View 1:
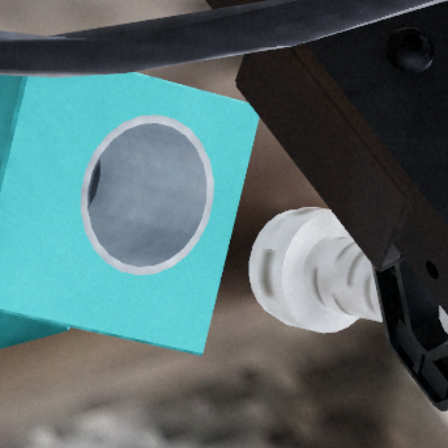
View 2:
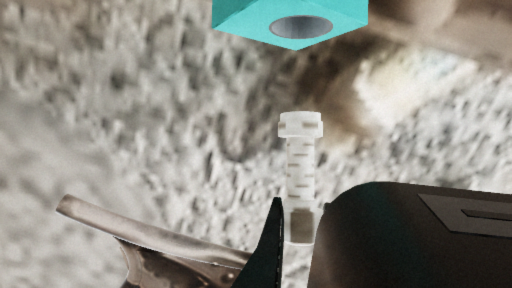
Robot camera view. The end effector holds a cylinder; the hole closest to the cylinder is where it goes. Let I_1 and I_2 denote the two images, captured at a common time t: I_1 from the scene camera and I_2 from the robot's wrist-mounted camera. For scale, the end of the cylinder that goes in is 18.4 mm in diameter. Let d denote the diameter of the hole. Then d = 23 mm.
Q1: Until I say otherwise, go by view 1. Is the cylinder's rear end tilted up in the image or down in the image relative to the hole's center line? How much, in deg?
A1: up, 1 degree

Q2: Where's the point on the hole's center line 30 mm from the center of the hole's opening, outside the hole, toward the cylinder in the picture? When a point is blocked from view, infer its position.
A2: (257, 219)

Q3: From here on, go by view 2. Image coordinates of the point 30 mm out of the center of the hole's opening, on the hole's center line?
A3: (299, 102)

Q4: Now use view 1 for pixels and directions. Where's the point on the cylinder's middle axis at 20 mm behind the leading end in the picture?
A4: (371, 280)

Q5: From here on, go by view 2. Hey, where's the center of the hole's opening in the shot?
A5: (300, 28)

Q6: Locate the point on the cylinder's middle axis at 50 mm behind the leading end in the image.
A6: (300, 232)

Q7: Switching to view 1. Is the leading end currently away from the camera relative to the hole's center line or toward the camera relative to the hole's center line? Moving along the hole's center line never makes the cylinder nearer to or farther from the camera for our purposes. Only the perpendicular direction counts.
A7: away

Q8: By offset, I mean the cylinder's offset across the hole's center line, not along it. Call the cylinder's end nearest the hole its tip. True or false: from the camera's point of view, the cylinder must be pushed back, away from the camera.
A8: False

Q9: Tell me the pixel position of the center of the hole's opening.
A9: (147, 195)

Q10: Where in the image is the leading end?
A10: (291, 264)

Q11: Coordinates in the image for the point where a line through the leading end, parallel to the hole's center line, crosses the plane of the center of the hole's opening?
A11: (168, 235)

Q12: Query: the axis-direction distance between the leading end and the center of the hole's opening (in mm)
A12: 33.3 mm

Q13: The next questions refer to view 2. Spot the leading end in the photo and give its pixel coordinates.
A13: (300, 113)

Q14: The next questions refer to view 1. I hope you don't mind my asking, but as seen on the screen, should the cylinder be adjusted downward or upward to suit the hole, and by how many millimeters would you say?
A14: Upward, 5.5 mm

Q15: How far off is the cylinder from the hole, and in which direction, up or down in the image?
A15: 5.5 mm down

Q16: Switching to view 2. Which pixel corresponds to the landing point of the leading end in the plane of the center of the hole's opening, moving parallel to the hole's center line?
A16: (301, 35)
